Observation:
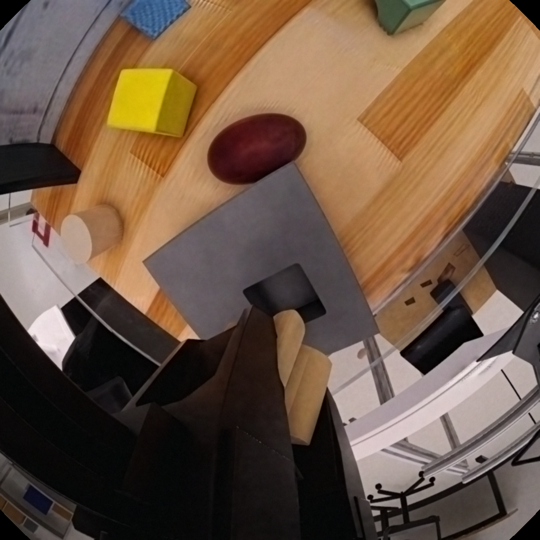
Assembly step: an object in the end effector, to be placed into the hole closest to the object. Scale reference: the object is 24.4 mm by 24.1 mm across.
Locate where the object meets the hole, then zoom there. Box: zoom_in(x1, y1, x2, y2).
zoom_in(180, 190, 400, 410)
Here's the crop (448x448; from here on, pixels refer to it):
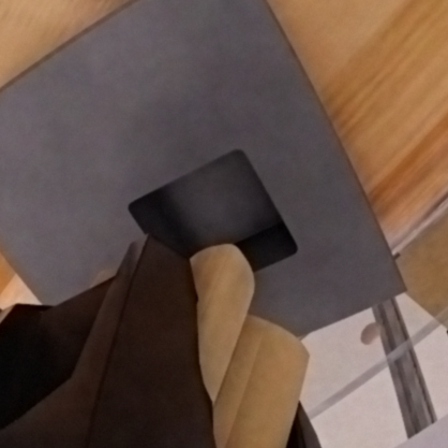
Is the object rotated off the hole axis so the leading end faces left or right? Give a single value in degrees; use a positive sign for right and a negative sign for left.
12.9
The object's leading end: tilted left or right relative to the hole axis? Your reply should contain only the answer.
Right
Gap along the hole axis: 31.6 mm
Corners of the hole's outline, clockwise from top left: (124, 205), (240, 146), (300, 251), (190, 298)
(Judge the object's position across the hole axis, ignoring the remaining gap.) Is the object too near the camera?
Yes
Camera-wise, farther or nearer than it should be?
Nearer
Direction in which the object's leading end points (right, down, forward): [0.34, -0.56, 0.75]
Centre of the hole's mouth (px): (213, 229)
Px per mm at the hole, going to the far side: 4.3
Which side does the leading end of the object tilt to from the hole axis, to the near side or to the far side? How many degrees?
Near side, 14.3 degrees
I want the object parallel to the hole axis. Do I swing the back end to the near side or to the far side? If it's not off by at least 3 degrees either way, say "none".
Near side
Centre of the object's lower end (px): (203, 316)
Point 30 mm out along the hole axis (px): (201, 329)
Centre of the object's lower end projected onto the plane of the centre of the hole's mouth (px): (216, 211)
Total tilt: 19.1 degrees
